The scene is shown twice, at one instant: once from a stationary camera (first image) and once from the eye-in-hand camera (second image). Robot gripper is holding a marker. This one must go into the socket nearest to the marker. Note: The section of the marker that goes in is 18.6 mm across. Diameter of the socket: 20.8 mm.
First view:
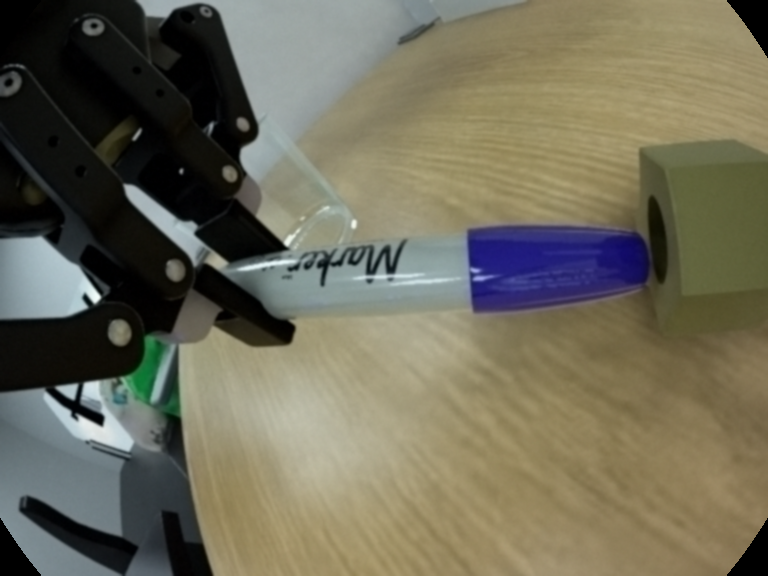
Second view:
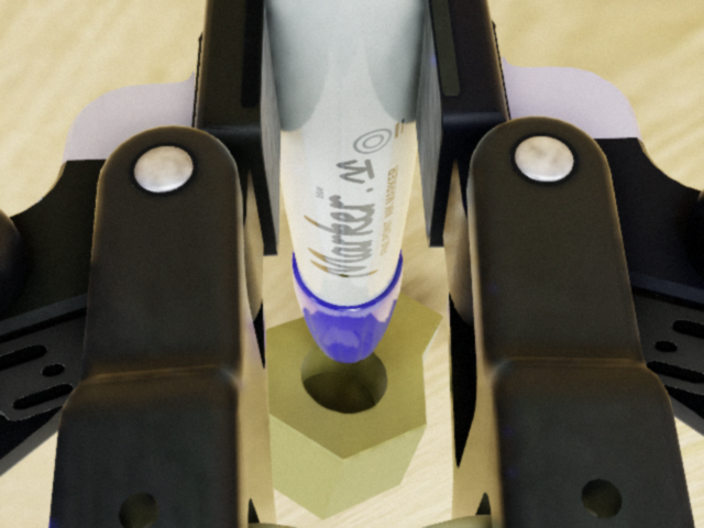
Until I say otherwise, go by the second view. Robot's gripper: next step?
Tilt the marker's back end 5° right and 21° away from the camera, pivoting on its leading end. Shift the marker 2 mm right and 8 mm towards the camera. Then push it straight in.
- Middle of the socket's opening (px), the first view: (657, 239)
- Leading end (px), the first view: (635, 261)
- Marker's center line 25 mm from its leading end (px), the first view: (548, 266)
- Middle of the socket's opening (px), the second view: (344, 375)
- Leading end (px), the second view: (347, 332)
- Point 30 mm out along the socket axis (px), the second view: (368, 294)
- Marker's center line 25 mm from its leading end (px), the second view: (347, 295)
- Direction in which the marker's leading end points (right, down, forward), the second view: [0.00, 0.39, 0.92]
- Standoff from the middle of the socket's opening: 5 mm
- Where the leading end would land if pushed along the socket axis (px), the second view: (344, 345)
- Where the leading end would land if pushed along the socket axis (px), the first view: (653, 259)
